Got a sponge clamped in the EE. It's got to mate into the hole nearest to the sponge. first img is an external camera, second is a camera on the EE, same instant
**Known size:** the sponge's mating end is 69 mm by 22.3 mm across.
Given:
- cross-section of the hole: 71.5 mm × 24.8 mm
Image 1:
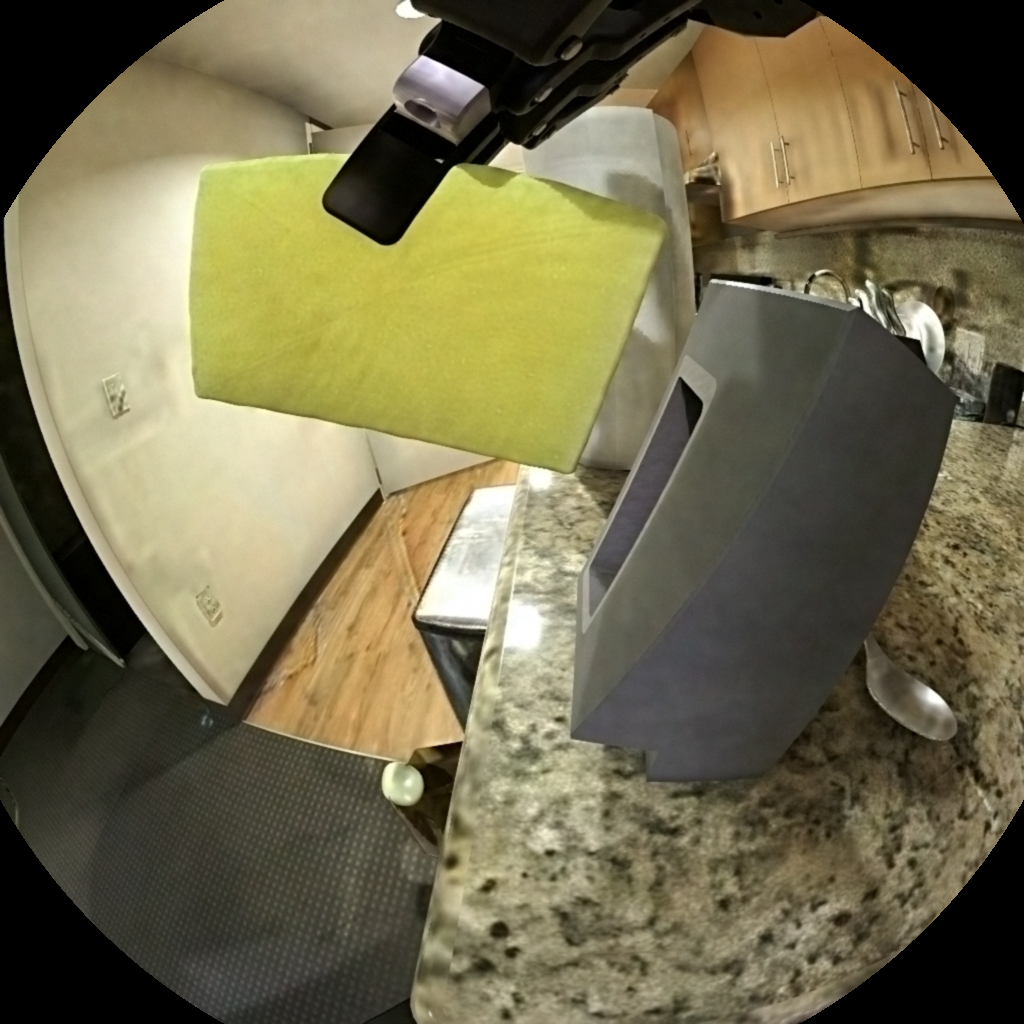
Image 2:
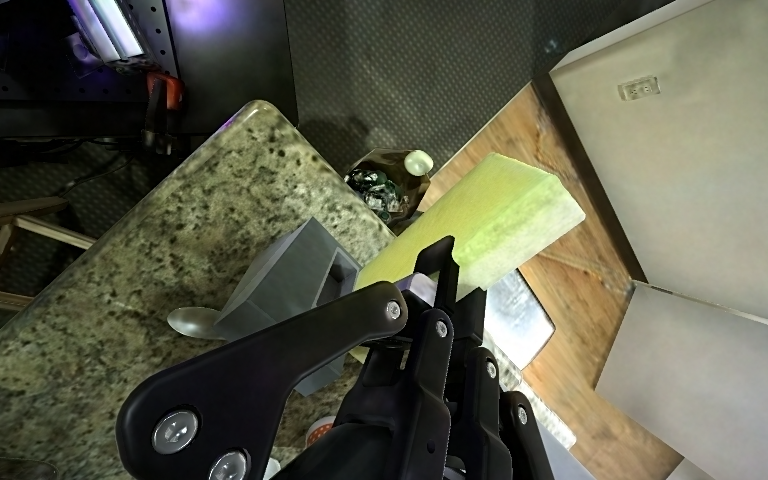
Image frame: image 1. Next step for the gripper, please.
Swing the sponge's back end 2° toward the top of the picture and 7° away from the viewer, pivoting on its leading end. Shift the sponge 38.0 mm toward the bottom of the picture and 3.1 mm away from the viewer. Then slide it straight in.
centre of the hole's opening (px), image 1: (635, 505)
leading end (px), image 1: (615, 348)
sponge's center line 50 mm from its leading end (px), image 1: (420, 298)
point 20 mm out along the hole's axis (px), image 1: (567, 484)
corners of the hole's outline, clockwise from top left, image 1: (679, 375), (705, 405), (589, 620), (589, 567)
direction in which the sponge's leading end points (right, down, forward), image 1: [0.97, 0.21, 0.13]
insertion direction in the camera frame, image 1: [0.96, 0.29, 0.03]
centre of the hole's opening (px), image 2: (340, 284)
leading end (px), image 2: (362, 314)
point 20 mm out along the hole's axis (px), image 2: (360, 270)
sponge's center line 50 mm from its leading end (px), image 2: (424, 263)
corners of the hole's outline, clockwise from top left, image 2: (337, 250), (357, 270), (342, 330), (314, 305)
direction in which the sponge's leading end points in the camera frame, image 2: [-0.69, 0.64, 0.33]
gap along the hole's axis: 19.5 mm
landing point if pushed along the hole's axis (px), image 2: (339, 328)
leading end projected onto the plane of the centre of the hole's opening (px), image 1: (684, 374)
